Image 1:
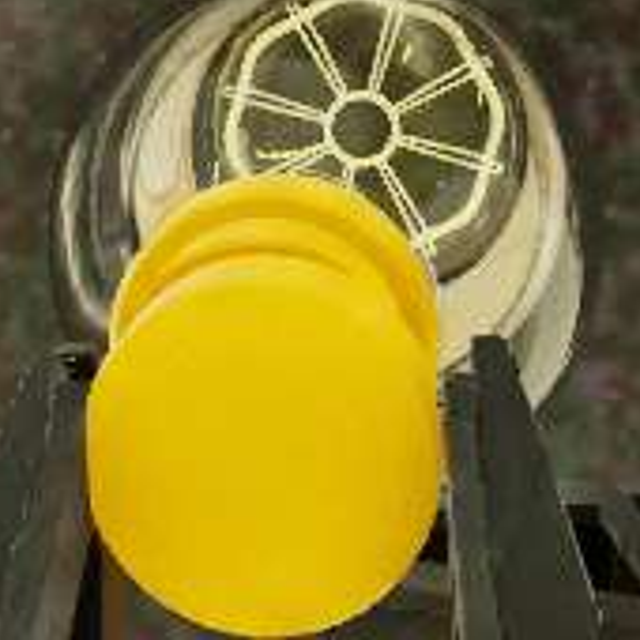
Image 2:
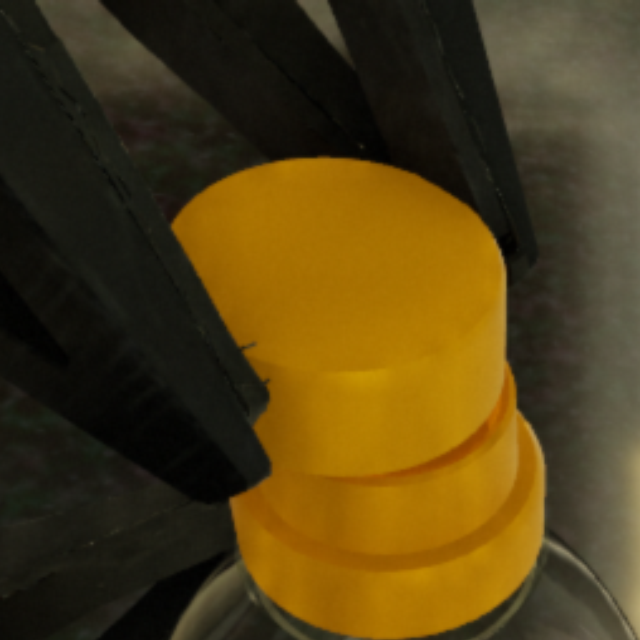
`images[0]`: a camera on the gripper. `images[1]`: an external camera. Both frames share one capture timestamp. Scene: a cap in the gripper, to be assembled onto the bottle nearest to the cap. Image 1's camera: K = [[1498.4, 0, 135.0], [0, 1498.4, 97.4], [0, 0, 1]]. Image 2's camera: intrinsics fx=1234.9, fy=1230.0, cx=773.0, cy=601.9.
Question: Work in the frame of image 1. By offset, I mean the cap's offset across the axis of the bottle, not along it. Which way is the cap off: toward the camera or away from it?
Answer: Away from the camera, 3 mm.

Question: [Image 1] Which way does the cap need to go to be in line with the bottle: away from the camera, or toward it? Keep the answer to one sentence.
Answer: It needs to go toward the camera.

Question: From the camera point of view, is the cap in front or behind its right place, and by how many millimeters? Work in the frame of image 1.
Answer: Behind, 3 mm

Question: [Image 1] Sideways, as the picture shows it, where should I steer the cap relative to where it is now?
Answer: Further left
